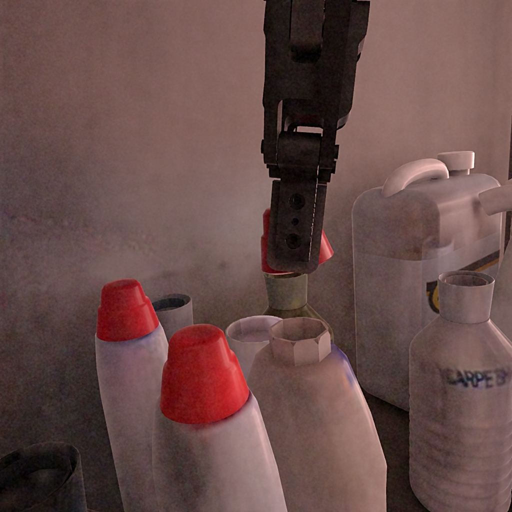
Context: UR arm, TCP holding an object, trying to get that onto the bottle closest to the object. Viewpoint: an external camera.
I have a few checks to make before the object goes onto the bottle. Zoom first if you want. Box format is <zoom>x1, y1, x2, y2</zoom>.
<zoom>230, 240, 360, 370</zoom>
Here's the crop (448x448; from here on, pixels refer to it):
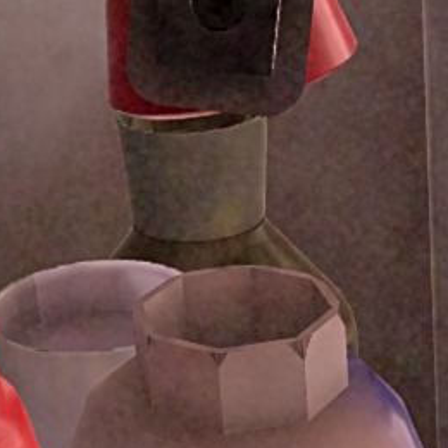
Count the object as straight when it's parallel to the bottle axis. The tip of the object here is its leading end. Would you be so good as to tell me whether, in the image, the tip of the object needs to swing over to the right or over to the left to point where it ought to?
It needs to swing 9.6° over to the left.
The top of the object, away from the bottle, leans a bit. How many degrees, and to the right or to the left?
9.6° to the left
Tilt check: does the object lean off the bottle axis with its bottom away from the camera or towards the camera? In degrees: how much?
Towards, 1.4°
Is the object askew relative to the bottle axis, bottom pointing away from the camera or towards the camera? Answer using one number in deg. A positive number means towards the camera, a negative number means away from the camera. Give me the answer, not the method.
1.4
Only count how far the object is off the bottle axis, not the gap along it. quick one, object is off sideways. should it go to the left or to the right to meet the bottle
to the left
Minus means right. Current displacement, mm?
-2 mm
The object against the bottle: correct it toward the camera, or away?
toward the camera
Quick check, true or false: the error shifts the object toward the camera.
False
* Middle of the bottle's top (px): (235, 305)
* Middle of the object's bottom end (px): (232, 76)
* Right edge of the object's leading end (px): (358, 47)
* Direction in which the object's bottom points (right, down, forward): [0.25, 0.94, 0.22]
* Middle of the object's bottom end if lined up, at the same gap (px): (221, 106)
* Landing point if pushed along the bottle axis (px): (245, 265)
